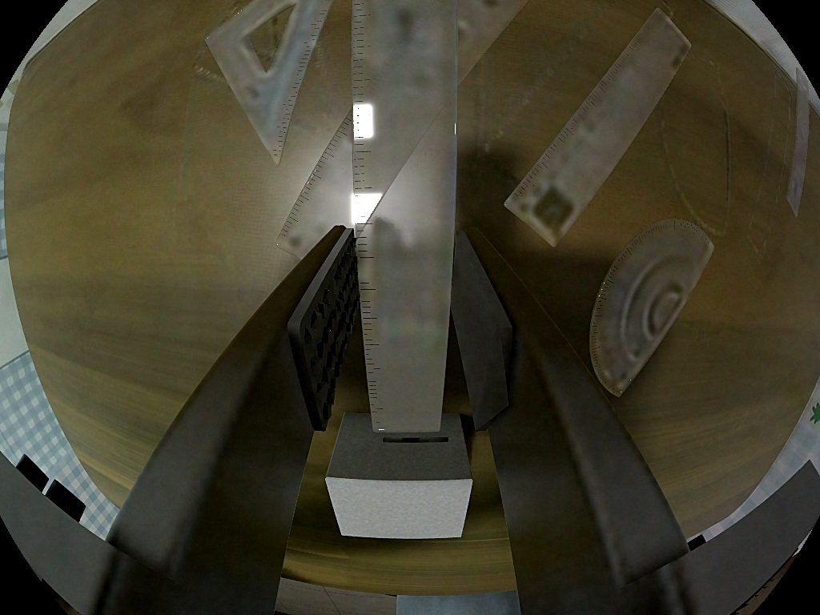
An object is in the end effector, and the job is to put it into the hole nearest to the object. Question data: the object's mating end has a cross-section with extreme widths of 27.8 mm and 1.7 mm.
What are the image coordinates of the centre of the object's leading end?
(406, 432)
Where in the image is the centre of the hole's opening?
(415, 440)
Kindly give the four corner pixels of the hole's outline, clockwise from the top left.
(383, 437), (448, 437), (449, 442), (382, 442)
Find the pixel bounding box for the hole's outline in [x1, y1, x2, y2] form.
[382, 437, 449, 442]
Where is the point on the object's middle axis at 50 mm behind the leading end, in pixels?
(405, 330)
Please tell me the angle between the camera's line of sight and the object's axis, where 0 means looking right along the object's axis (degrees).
40°
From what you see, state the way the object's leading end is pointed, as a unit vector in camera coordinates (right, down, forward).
[0.00, 0.89, 0.46]
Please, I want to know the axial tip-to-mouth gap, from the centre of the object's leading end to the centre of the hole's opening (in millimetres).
9.8 mm
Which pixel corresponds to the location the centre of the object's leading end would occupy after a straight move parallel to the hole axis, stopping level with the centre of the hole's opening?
(406, 448)
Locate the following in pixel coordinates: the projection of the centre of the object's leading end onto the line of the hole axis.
(415, 423)
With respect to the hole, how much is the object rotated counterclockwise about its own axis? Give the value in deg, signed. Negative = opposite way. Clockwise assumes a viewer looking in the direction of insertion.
0
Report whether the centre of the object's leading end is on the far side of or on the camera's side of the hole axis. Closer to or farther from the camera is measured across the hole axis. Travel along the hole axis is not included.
camera's side
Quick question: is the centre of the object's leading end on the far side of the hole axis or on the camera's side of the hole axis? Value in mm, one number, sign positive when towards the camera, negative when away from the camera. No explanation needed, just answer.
5.5
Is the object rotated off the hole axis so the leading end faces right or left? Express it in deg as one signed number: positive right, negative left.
0
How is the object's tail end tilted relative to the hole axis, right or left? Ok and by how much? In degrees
0°
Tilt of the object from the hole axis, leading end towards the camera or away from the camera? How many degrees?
away, 9°
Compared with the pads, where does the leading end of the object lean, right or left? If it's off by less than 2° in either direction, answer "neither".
neither
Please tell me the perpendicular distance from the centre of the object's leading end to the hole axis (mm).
7.0 mm
